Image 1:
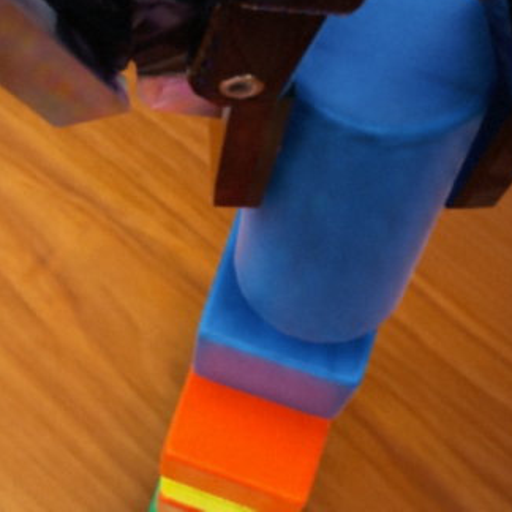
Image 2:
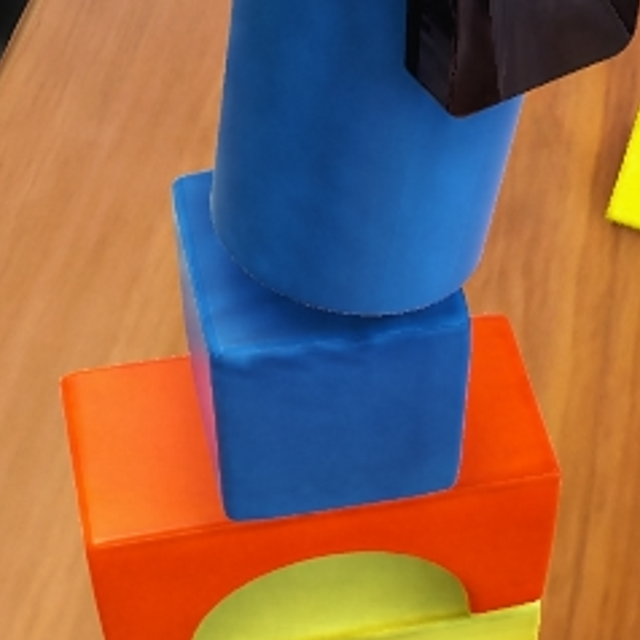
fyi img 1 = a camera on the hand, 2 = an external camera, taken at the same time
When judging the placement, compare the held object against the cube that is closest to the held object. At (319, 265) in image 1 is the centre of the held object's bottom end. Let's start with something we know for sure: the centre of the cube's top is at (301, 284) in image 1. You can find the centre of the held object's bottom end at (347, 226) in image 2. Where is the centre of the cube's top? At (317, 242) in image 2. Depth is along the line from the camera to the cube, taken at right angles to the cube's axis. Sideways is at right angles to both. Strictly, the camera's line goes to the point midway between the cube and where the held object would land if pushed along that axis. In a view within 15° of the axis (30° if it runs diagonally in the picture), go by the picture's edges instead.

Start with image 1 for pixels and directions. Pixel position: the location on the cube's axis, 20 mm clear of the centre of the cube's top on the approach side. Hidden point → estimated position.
(317, 245)
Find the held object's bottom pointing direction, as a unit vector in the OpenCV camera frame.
[0.02, 0.52, 0.85]
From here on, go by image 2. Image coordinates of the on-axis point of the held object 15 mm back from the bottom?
(367, 112)
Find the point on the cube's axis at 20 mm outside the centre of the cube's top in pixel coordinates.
(313, 98)
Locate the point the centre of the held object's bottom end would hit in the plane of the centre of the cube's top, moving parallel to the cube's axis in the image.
(347, 251)
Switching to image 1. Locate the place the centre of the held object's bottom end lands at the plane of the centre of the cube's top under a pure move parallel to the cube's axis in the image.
(316, 272)
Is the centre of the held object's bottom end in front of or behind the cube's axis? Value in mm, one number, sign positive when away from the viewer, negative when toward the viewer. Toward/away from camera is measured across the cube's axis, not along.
3.2
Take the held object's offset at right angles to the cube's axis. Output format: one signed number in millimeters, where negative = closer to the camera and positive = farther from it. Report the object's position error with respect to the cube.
3.2
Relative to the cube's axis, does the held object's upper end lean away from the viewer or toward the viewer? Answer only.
Away
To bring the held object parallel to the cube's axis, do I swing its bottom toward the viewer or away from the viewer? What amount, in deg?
9° away
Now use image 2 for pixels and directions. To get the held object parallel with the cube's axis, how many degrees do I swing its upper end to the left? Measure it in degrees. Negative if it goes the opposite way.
8
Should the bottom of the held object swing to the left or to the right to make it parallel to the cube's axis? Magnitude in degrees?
8° right
